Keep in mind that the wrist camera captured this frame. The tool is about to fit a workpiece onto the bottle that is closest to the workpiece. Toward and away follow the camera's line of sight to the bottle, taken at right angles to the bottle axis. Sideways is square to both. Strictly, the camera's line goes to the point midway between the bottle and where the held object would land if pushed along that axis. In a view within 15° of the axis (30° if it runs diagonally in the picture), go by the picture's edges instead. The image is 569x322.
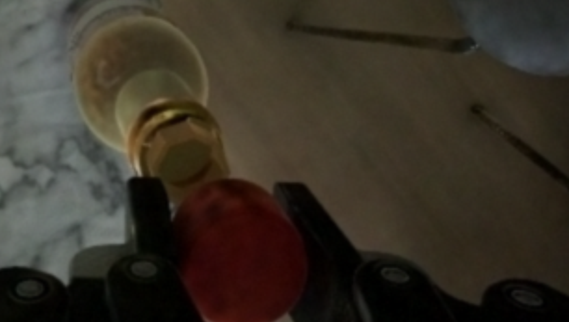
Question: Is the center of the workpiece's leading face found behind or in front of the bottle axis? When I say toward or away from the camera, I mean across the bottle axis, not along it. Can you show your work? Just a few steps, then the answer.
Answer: Leading end at (228, 236), bottle at (191, 171)
Gap along the axis ≈ 32.9 mm
Pushed straight on, it lands at (194, 177)
Its miss has a component of 6.8 px away from the viewer
Scale that way ≈ 3.88 px/mm
Offset = 6.8 / 3.88 = 1.8 mm
=> Behind
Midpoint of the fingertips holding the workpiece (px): (212, 220)
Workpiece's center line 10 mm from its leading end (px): (241, 261)
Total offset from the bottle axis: 1.8 mm
